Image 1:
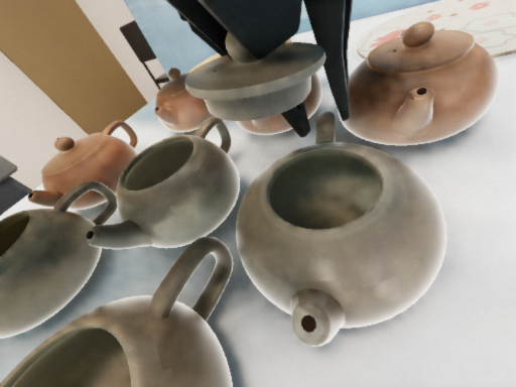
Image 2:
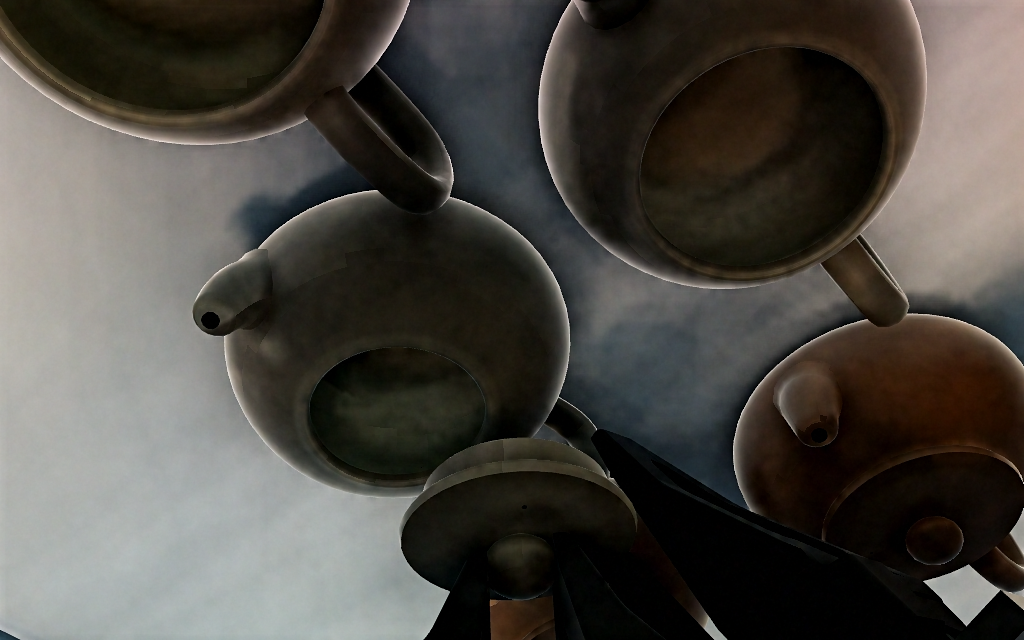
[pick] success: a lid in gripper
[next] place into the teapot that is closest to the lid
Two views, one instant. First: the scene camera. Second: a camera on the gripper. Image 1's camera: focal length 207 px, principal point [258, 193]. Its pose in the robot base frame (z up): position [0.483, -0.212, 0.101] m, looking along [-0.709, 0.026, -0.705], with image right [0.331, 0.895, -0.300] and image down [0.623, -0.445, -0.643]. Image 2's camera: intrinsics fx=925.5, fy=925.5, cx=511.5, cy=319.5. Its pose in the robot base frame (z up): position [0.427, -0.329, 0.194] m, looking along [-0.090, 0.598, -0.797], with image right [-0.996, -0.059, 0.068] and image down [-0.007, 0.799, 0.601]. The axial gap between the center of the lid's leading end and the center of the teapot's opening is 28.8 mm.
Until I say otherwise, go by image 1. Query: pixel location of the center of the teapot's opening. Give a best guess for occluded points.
[318, 182]
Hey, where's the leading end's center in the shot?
[258, 96]
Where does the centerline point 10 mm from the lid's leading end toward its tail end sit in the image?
[252, 64]
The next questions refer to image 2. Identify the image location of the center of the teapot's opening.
[398, 419]
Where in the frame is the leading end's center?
[515, 494]
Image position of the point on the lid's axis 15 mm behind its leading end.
[520, 562]
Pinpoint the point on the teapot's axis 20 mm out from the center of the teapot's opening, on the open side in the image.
[395, 486]
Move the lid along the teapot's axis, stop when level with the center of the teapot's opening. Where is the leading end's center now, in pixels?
[506, 395]
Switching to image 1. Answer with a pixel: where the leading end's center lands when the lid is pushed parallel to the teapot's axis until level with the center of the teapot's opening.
[277, 158]
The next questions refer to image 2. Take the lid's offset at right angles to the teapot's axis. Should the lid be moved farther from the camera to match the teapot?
Yes
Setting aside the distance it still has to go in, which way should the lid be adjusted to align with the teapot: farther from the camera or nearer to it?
Farther
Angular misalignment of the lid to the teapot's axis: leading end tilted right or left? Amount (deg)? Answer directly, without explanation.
Right, 1°
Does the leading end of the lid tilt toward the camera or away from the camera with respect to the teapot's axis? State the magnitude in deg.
Toward, 8°
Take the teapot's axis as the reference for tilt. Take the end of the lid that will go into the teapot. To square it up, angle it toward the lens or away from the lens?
Away from the lens
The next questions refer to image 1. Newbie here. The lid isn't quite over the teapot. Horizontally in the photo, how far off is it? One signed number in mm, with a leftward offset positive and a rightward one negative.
+14.0 mm
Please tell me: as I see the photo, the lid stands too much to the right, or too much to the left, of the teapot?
Too much to the left
